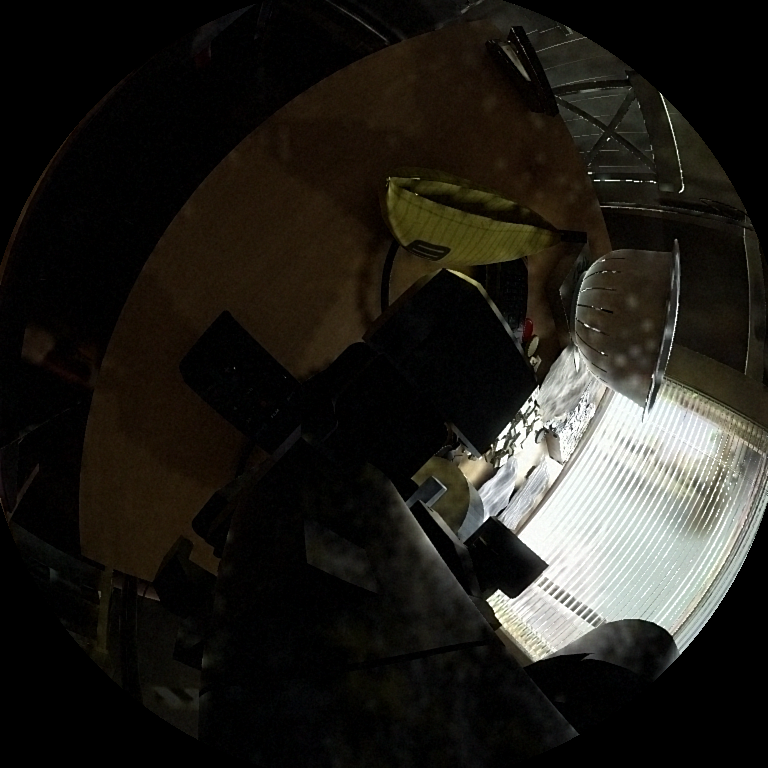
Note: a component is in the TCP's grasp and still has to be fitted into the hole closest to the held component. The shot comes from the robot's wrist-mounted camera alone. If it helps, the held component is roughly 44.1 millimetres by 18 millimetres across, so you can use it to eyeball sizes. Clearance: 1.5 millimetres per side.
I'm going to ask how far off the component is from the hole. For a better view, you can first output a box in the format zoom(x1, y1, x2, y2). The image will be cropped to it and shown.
zoom(200, 280, 500, 580)
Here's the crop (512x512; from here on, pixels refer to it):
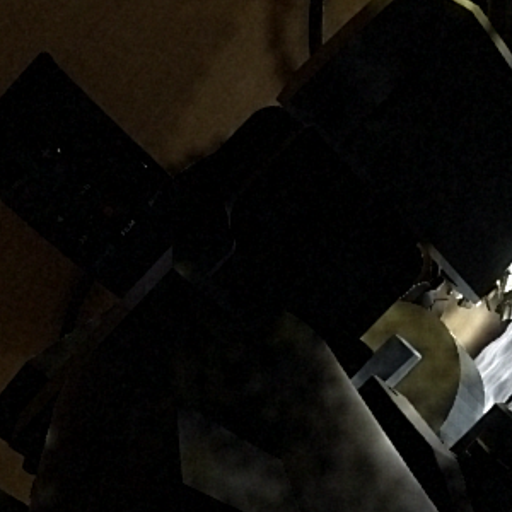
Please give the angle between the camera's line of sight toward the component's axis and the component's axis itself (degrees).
46.4°
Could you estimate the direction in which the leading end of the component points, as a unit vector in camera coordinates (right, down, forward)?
[0.62, 0.66, 0.43]
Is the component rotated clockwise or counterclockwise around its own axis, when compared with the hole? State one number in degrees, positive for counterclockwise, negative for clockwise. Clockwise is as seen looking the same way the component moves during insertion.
4.8
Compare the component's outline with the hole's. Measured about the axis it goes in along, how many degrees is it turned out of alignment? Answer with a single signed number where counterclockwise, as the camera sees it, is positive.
+4.8 degrees
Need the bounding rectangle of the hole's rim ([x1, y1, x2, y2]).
[322, 331, 423, 429]
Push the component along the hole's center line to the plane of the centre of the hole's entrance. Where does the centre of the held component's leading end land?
(339, 381)
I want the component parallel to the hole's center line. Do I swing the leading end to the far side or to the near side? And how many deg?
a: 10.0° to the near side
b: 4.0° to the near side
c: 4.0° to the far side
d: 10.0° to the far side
d
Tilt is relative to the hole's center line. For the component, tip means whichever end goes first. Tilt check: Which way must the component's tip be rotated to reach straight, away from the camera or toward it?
The tip must be rotated 10.0° away from the camera.
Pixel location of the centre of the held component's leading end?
(335, 379)
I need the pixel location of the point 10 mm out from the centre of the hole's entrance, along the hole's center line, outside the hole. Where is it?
(361, 372)
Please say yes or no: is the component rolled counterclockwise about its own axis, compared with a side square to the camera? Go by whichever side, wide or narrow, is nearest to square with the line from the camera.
No
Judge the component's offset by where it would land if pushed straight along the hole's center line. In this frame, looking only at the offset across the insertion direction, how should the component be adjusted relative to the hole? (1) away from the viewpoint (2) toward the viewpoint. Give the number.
2
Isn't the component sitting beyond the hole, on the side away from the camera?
Yes
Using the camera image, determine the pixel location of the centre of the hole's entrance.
(371, 379)
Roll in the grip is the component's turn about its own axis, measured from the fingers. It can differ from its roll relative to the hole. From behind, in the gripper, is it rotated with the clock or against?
against
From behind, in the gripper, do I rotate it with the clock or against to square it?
with
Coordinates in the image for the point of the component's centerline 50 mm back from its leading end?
(261, 326)
